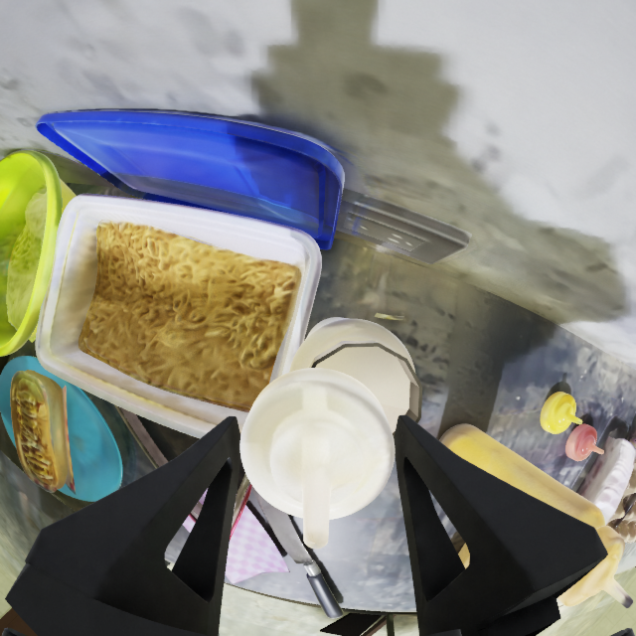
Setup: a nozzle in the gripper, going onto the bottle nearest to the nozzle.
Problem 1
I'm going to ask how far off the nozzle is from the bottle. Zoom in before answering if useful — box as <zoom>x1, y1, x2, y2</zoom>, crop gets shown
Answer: <zoom>80, 190, 470, 580</zoom>
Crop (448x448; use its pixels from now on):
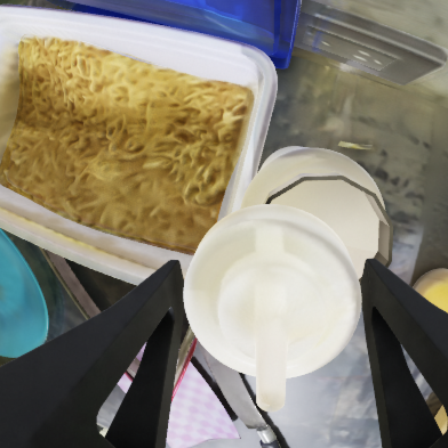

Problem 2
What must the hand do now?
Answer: Swing the nozzle's back end 5.4° closer to the camera, pivoting on its leading end. Shift the nozzle 18.8 mm right and 8.0 mm closer to the camera. Then guide it straight on.

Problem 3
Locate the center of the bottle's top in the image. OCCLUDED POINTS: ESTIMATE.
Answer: [323, 247]

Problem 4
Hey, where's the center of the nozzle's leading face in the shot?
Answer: [272, 285]

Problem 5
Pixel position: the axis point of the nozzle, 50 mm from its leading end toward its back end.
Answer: [270, 391]

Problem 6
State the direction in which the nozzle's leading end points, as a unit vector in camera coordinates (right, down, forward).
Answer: [0.01, -0.10, 0.99]

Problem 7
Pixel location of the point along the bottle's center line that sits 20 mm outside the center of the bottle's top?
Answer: [332, 267]

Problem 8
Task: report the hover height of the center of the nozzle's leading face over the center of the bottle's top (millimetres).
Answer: 4.7 mm

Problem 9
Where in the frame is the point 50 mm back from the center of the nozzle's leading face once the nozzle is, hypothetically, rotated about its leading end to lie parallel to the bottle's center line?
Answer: [271, 374]

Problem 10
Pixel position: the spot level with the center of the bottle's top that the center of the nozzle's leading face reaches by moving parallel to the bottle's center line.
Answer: [272, 280]

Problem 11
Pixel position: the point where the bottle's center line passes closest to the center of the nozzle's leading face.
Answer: [325, 251]
